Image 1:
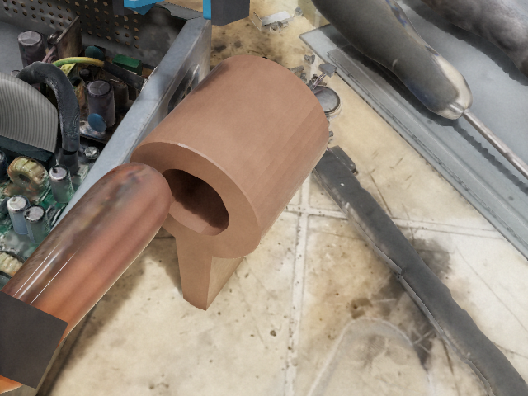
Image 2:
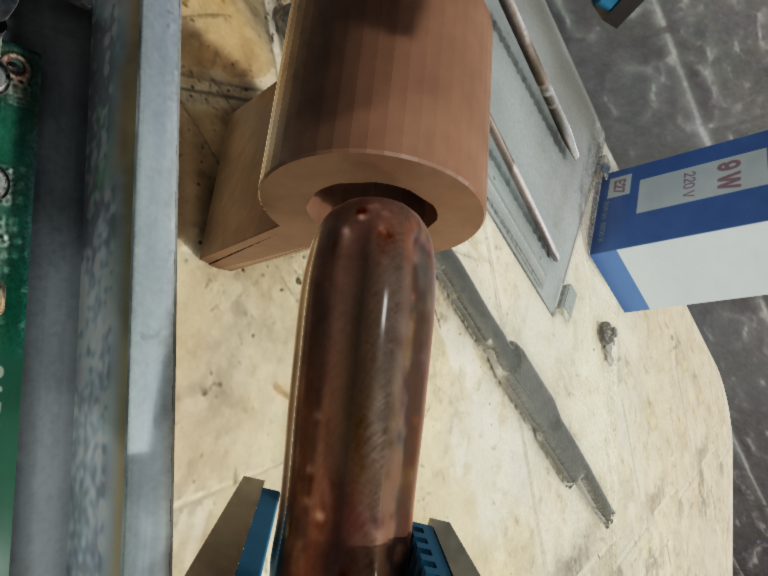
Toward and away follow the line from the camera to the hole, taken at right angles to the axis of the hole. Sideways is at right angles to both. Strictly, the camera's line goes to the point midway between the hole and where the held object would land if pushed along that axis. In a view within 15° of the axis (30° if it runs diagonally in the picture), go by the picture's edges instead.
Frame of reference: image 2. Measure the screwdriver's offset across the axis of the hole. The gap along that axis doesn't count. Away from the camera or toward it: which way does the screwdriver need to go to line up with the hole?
away
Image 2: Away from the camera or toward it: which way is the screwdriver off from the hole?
toward
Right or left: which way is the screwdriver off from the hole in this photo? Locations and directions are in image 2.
It's off to the right.
